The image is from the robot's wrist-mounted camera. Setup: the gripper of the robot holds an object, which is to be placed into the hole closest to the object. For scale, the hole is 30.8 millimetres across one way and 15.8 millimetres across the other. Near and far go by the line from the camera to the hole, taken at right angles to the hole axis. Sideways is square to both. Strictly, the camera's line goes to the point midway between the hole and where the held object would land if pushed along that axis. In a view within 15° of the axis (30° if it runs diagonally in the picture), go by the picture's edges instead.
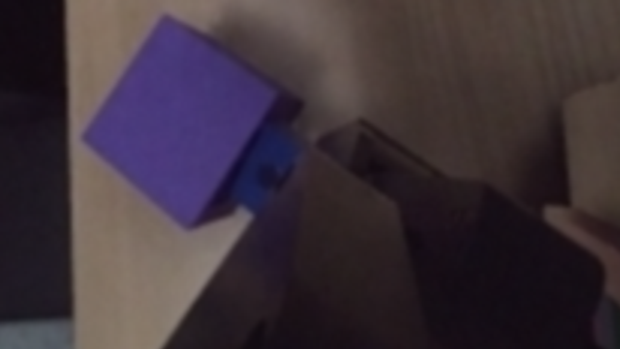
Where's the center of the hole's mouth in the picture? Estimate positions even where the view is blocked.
(246,162)

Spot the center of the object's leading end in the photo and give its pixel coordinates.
(258,156)

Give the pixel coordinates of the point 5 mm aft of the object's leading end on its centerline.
(269,166)

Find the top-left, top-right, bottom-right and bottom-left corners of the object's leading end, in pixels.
(266,121), (286,120), (250,189), (229,193)

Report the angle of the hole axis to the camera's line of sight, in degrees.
76

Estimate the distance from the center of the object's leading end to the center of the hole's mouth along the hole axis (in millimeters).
2

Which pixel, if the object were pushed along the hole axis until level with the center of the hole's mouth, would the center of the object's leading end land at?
(253,152)

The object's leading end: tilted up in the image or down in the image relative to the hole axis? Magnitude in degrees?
4° up

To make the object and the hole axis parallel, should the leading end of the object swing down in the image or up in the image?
Down

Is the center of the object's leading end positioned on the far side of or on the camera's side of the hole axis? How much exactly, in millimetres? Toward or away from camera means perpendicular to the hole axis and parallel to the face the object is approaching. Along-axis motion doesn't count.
Hard to tell from this view: somewhere between 10 mm to the camera's side and 7 mm to the far side. A closer look or another angle would help.

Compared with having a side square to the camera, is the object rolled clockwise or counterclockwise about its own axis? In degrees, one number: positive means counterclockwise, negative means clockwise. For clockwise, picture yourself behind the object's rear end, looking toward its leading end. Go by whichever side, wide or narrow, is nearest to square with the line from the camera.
26

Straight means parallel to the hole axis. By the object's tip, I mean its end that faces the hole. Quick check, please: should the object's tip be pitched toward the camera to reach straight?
Yes

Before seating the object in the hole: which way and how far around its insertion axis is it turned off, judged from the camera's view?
counterclockwise 14°
